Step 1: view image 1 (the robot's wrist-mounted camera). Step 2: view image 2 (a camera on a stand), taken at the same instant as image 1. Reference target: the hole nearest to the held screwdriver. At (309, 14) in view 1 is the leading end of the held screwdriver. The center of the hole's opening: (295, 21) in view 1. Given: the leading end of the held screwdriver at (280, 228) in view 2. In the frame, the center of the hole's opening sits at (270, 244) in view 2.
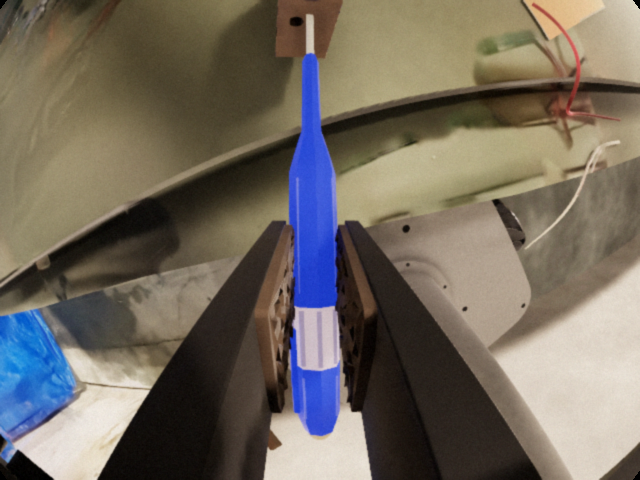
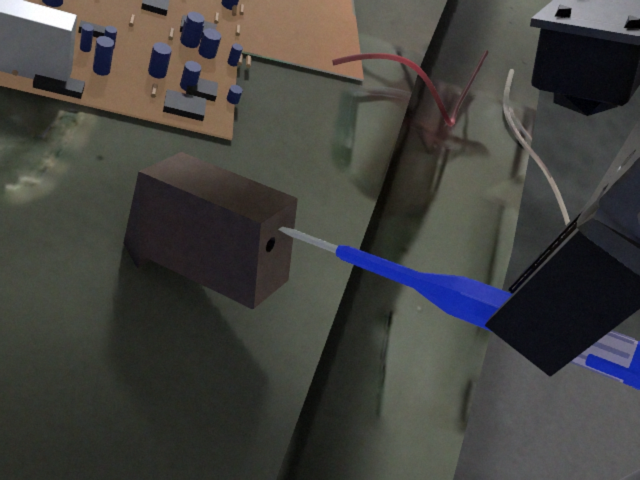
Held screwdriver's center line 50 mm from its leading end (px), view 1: (311, 105)
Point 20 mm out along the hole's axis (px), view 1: (295, 53)
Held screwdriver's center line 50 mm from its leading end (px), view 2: (392, 270)
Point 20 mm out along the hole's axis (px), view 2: (313, 263)
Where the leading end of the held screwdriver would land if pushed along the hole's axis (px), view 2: (279, 227)
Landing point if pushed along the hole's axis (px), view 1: (309, 13)

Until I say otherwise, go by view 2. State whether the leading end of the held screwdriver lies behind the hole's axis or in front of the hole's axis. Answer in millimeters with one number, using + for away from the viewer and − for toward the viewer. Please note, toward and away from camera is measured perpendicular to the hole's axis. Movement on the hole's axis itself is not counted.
1.1

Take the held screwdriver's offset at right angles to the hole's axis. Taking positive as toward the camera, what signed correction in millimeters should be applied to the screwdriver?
+1.1 mm

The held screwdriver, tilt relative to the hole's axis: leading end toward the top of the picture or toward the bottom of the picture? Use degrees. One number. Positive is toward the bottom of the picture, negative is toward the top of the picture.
2

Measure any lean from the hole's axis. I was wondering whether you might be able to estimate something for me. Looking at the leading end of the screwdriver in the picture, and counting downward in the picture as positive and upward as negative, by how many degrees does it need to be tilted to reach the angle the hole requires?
-2°

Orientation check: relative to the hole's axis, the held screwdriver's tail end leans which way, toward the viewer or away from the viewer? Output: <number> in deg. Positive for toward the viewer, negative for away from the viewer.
2

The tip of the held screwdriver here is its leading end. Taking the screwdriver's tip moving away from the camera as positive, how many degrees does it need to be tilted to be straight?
-2°

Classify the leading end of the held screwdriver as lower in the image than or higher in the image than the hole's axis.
Higher

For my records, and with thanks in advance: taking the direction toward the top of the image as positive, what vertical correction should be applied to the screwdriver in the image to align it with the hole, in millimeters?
-7.7 mm

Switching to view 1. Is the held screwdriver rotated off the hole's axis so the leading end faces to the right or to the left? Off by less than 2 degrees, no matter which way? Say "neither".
neither

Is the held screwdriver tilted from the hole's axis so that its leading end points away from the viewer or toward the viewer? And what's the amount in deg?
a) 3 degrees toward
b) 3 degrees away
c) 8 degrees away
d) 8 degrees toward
b

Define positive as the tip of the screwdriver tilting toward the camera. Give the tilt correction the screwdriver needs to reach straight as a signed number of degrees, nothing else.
3
